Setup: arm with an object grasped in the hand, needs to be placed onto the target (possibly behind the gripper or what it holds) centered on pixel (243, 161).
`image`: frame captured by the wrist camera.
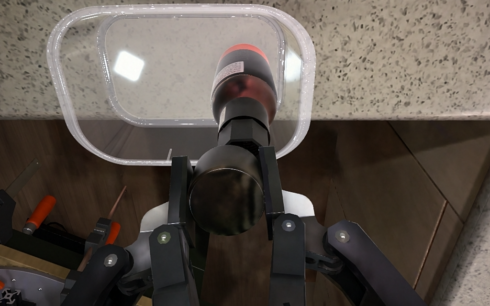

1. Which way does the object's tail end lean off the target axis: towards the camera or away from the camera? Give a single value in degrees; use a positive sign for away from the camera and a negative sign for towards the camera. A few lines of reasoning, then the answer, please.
If it were straight, the object would be seen about 36° from end-on
It's seen about 26° from end-on
Its tail end leans 36 - 26 = 10° towards the camera, so its leading end points away from the camera
Answer: -10
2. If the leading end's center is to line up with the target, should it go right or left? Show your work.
Leading end at (228, 177), target at (243, 161)
Gap along the axis ≈ 12.5 mm
Pushed straight on, it lands at (229, 163)
Its miss has a component of 13.6 px left
Scale that way ≈ 1.94 px/mm
Offset = 13.6 / 1.94 = 7.0 mm
Answer: right
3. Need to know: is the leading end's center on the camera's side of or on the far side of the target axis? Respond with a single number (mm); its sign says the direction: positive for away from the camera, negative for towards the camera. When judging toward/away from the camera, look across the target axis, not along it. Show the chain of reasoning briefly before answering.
Leading end at (228, 177), target at (243, 161)
Gap along the axis ≈ 12.5 mm
Pushed straight on, it lands at (229, 163)
Its miss has a component of 2.7 px away from the camera
Scale that way ≈ 1.62 px/mm
Offset = 2.7 / 1.62 = 1.7 mm
Answer: 1.7
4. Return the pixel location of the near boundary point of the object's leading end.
(229, 144)
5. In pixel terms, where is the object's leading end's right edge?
(263, 179)
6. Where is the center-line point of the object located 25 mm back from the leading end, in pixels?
(226, 203)
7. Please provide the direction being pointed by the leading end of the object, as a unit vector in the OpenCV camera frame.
[-0.02, -0.37, 0.93]
